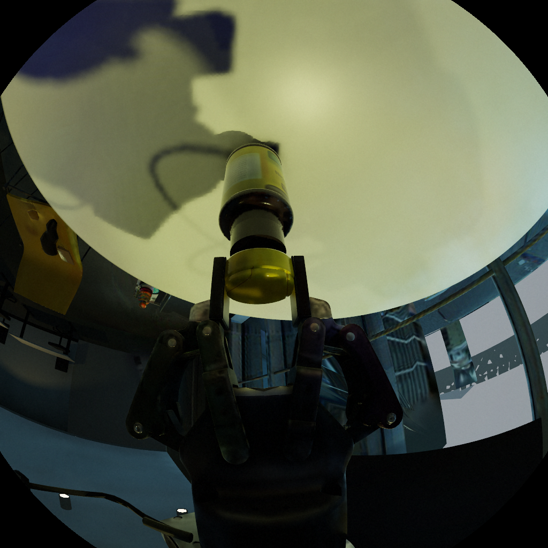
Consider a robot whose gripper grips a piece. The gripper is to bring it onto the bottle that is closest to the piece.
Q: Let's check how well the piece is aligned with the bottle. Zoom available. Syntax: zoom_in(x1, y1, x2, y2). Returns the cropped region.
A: zoom_in(190, 210, 310, 330)
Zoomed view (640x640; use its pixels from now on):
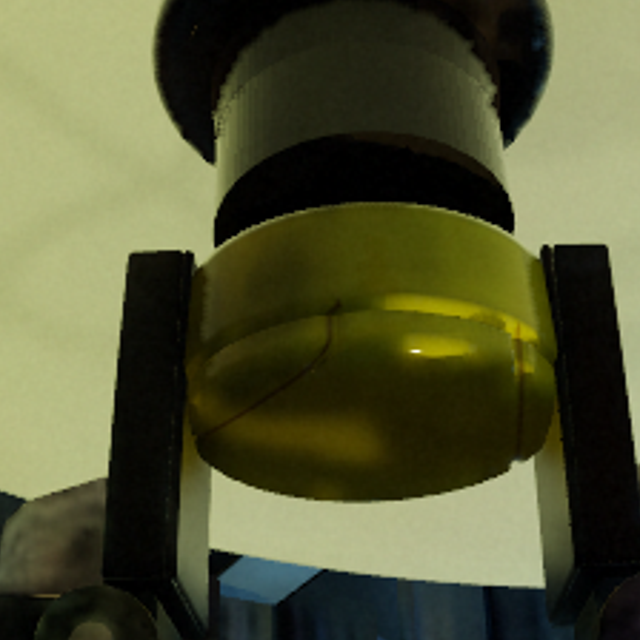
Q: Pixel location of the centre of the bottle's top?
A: (364,238)
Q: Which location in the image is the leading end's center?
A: (367,307)
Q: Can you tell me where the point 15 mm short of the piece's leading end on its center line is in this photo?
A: (373,430)
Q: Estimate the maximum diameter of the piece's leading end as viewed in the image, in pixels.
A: 363 px
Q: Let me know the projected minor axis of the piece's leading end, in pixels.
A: 184 px
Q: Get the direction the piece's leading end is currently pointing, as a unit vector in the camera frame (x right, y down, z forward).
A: [-0.07, -0.88, 0.48]
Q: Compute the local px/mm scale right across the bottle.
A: 9.2
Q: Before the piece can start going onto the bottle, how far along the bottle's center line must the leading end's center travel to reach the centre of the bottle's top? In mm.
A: 4.9 mm
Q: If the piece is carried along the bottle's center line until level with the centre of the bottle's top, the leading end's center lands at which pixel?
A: (366,272)
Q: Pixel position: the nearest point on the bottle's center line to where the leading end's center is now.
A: (365,273)
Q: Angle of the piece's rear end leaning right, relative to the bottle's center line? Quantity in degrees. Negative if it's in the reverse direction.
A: 0
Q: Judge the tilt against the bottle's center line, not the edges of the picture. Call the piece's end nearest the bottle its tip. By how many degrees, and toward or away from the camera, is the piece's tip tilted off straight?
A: 5 degrees, toward the camera.
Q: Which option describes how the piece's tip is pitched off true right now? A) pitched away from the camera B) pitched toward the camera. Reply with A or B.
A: B
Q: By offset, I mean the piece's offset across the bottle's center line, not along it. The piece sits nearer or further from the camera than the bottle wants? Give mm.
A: Further, 6.2 mm.
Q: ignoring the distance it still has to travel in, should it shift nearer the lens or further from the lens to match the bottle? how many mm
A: nearer the lens, 6.2 mm
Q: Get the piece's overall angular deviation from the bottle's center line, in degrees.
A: 5°
